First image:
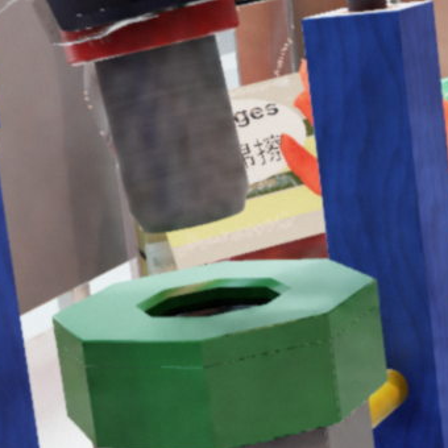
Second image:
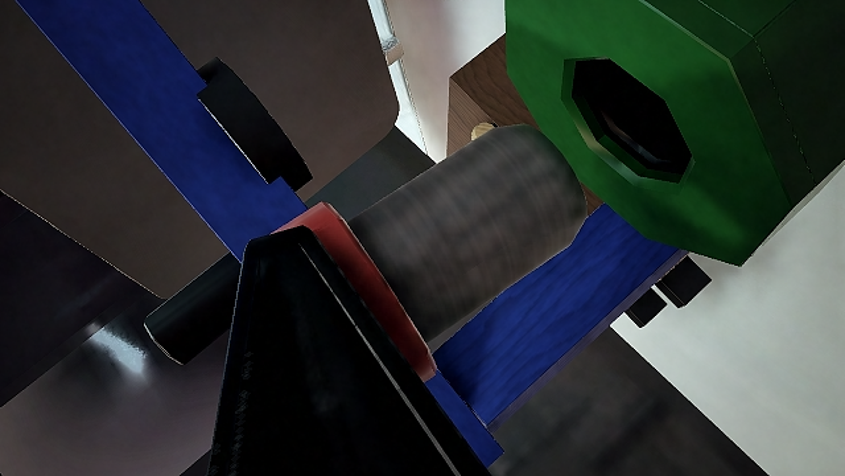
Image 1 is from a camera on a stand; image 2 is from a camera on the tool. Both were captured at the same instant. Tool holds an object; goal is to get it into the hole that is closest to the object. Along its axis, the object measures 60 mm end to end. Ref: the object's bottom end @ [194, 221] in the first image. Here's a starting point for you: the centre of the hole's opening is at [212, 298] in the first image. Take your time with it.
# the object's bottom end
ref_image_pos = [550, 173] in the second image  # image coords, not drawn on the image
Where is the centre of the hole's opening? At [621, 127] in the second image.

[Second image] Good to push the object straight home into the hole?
Not yet. Tilt the object's back end 7 deg toward the bottom of the picture, pivoting on its leading end. Shift the object 2 mm toward the bottom of the picture. Then push it straight in.
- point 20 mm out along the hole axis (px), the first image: [200, 202]
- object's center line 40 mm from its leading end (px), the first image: [149, 28]
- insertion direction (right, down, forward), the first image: [0.12, 0.98, 0.17]
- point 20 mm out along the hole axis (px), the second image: [542, 195]
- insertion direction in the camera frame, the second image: [0.76, -0.63, 0.17]
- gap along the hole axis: 16 mm
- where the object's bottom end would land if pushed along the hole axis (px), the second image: [614, 119]
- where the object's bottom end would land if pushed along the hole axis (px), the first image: [204, 297]
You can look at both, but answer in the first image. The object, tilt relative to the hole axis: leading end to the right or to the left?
right
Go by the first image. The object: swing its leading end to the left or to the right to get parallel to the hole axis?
left
